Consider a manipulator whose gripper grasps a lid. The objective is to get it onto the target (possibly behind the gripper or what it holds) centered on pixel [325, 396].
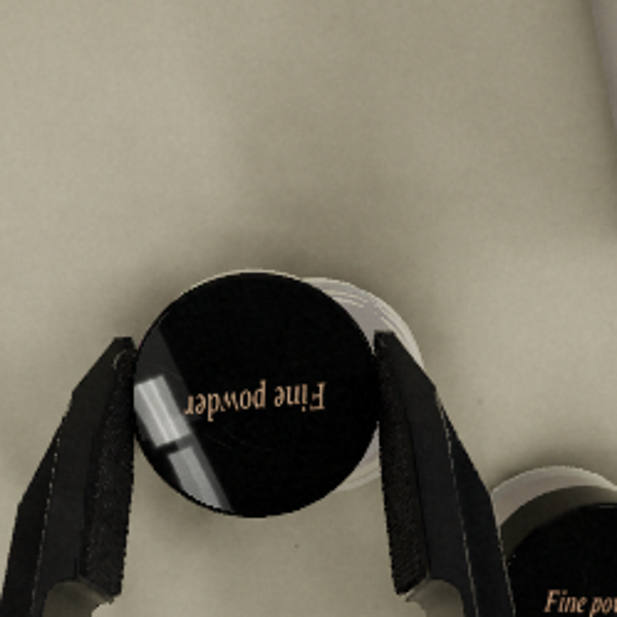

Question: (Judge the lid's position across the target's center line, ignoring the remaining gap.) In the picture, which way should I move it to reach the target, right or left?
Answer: right
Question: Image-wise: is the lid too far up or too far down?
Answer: Too far up
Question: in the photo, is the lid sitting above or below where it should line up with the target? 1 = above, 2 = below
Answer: 1
